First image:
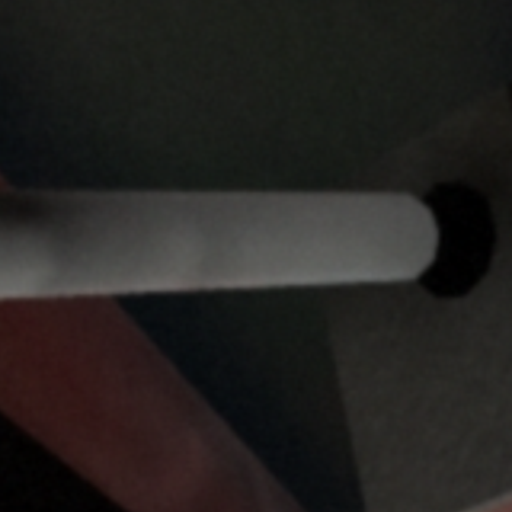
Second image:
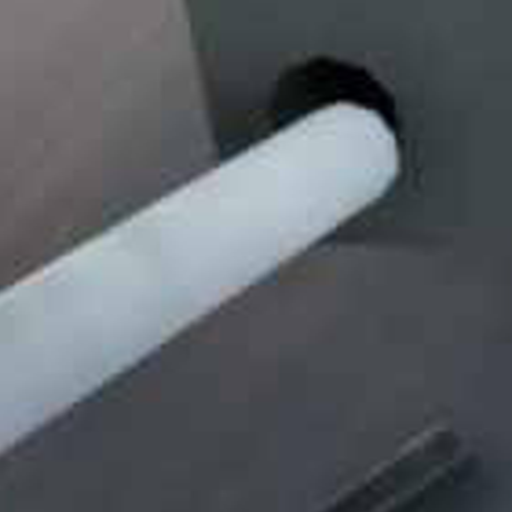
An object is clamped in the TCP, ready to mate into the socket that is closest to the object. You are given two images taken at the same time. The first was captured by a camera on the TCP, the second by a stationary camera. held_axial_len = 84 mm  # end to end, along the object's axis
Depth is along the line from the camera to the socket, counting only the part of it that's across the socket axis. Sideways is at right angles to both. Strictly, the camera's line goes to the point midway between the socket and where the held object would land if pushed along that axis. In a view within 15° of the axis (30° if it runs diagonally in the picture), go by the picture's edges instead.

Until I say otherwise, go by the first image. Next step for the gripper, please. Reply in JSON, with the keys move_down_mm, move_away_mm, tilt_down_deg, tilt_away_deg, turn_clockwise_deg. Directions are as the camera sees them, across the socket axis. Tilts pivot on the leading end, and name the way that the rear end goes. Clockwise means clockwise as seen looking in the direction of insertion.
{"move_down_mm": -0.3, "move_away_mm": -2.4, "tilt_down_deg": -5, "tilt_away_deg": 6, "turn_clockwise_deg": 0}
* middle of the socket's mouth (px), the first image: (450, 239)
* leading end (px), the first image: (408, 236)
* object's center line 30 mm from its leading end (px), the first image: (112, 242)
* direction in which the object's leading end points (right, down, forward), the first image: [0.67, 0.10, 0.74]
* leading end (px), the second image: (354, 149)
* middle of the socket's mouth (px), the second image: (332, 123)
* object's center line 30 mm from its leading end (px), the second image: (67, 328)
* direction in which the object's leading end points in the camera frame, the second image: [0.67, -0.38, 0.64]
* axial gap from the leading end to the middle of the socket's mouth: 2.0 mm
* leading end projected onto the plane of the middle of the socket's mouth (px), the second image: (368, 135)
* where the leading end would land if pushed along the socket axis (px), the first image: (426, 239)
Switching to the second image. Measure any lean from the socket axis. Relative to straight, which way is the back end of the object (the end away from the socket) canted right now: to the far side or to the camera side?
Camera side
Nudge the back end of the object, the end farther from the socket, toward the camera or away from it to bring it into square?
Away from it
